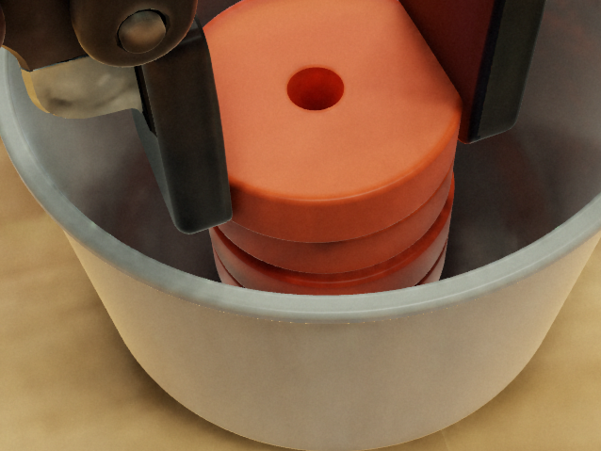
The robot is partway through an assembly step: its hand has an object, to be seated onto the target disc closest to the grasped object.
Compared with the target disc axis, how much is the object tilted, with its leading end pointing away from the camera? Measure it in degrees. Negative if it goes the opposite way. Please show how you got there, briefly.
If it were straight, the object would be seen about 37° from end-on
It's seen about 38° from end-on
Its top leans 38 - 37 = 1° farther from the camera, so its leading end points closer to the camera
Answer: -1
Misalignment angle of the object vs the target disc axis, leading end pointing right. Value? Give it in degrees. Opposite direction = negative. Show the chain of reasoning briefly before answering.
Leading end at (314, 131)
10 mm back along its center line: (314, 84)
If it were straight, that would be at (313, 85)
The difference has a component of 1.2 px right
At about 7.82 px/mm, that's 1.2 / 7.82 = 0.2 mm
Its top leans asin(0.2 / 10) = 1° that way, so its leading end points left
Answer: -1
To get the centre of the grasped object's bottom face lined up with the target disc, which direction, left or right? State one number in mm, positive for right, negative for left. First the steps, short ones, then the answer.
Leading end at (314, 131), target disc at (321, 130)
Gap along the axis ≈ 7.5 mm
Pushed straight on, it lands at (314, 163)
Its miss has a component of 7.6 px left
Scale that way ≈ 7.08 px/mm
Offset = 7.6 / 7.08 = 1.1 mm
Answer: 1.1
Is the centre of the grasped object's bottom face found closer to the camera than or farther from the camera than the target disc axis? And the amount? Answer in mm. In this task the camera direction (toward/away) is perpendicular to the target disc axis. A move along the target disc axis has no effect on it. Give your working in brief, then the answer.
Leading end at (314, 131), target disc at (321, 130)
Gap along the axis ≈ 7.5 mm
Pushed straight on, it lands at (314, 163)
Its miss has a component of 32.6 px closer to the camera
Scale that way ≈ 5.64 px/mm
Offset = 32.6 / 5.64 = 5.8 mm
Answer: Closer, 5.8 mm
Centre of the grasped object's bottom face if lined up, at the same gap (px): (321, 97)
